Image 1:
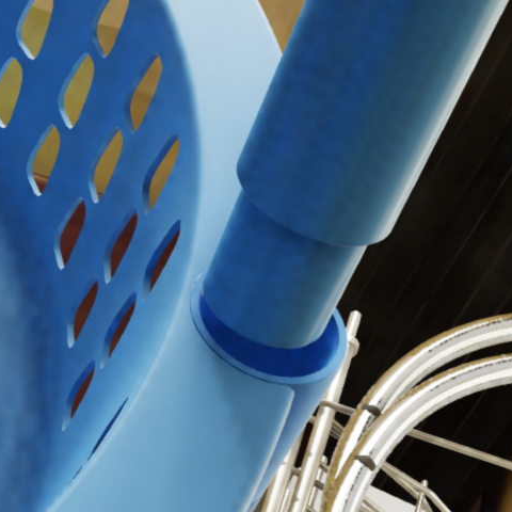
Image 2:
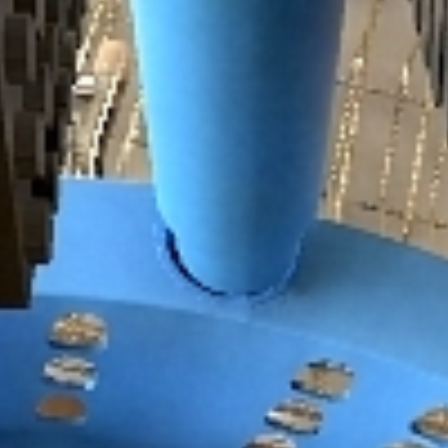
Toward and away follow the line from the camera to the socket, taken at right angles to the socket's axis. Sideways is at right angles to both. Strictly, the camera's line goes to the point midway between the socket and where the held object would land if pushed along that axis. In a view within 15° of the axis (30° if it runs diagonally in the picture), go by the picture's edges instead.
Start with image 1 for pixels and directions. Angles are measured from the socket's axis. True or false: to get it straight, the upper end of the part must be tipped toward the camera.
True
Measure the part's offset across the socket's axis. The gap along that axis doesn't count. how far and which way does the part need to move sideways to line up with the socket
1.6 mm right
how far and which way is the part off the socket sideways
1.6 mm left
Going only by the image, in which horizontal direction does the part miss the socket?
Leftward
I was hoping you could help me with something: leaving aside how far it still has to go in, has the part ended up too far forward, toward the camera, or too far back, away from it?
forward
